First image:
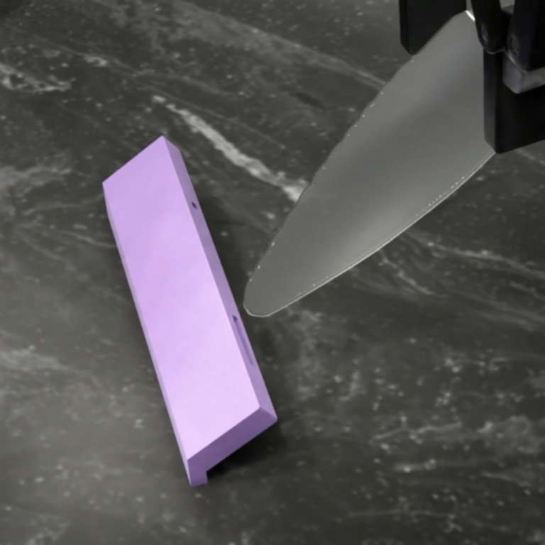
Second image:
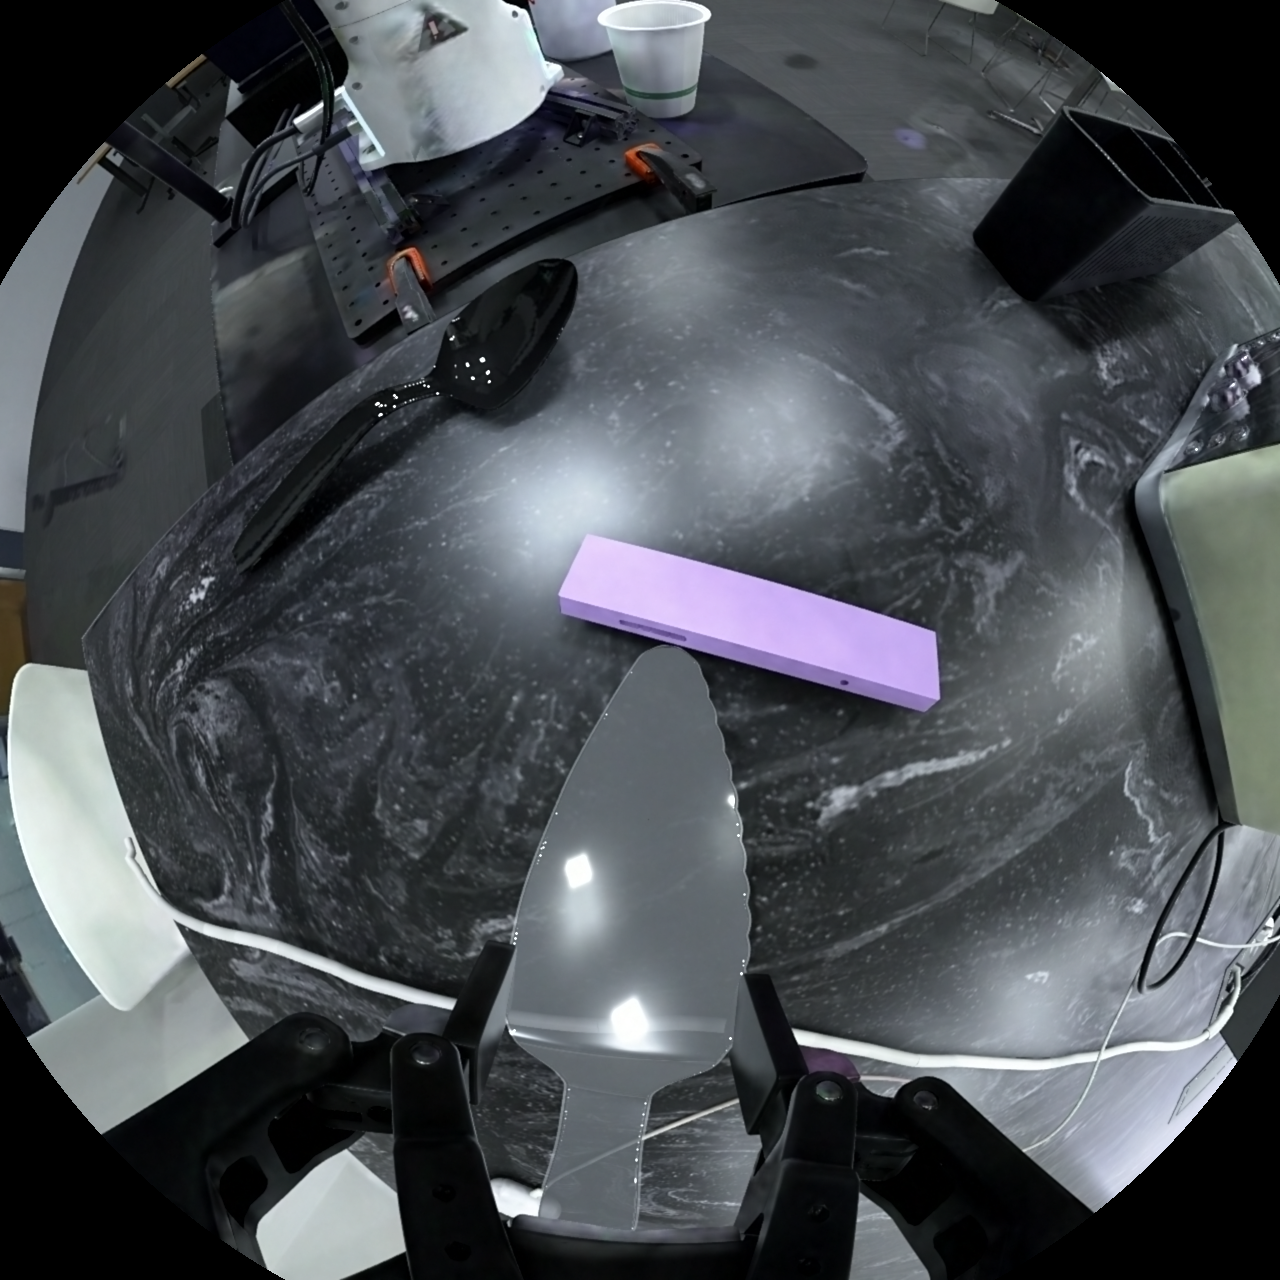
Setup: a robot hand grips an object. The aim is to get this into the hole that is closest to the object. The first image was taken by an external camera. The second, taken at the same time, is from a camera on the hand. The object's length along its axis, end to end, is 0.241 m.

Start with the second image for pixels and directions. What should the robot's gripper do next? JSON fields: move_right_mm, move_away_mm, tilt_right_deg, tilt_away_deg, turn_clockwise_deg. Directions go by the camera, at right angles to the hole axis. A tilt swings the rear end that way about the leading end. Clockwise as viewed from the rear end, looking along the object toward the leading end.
{"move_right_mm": -7.3, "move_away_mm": 4.1, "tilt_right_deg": -8, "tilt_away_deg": 1, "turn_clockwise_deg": 0}
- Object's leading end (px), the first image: (244, 309)
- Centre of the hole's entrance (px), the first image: (243, 340)
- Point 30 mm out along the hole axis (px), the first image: (314, 288)
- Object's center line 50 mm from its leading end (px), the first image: (355, 208)
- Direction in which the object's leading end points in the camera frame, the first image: [-0.73, 0.66, 0.18]
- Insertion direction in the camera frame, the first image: [-0.77, 0.57, 0.27]
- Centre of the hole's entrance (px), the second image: (652, 630)
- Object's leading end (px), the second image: (671, 645)
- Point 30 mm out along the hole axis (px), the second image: (627, 708)
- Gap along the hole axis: 6.0 mm
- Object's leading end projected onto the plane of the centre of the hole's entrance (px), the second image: (675, 630)
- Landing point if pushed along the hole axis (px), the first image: (230, 319)
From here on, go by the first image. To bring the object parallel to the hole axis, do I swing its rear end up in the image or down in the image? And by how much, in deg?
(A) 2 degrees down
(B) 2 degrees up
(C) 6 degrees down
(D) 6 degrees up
C
